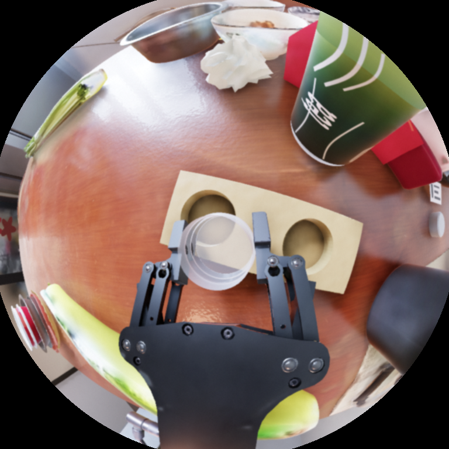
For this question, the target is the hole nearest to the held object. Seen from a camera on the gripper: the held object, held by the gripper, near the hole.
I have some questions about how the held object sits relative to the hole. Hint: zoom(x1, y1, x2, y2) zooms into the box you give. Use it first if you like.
zoom(150, 150, 320, 320)
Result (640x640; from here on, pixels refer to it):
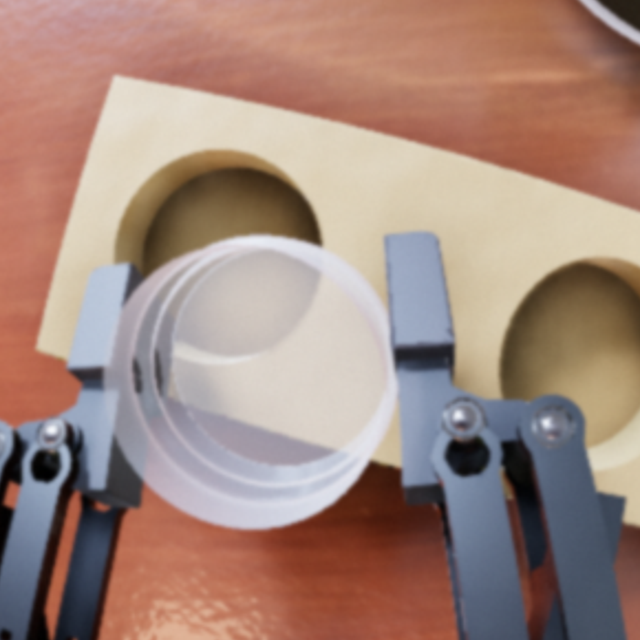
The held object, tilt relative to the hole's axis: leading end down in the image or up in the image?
Up
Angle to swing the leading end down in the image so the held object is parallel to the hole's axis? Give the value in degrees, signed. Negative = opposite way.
4
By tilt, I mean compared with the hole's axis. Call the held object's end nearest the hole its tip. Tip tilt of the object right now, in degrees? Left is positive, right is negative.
-3°
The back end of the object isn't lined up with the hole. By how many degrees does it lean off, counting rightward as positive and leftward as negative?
-3°
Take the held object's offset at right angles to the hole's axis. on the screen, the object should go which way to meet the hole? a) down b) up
b
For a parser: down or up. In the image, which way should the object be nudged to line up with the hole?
up
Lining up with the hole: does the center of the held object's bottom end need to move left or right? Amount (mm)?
12.9 mm left
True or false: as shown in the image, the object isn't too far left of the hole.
True
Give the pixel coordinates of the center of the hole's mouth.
(213, 255)
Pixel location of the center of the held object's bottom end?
(277, 359)
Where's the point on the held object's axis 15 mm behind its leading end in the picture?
(254, 378)
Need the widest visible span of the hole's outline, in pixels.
216
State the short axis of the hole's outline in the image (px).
207
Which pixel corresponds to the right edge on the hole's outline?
(322, 254)
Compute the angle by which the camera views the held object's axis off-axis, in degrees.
15
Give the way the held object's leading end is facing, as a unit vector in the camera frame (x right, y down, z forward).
[0.19, -0.03, 0.98]
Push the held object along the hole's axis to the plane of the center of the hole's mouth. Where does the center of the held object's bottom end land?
(287, 353)
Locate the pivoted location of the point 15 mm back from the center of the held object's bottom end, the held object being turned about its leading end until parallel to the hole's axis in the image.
(261, 370)
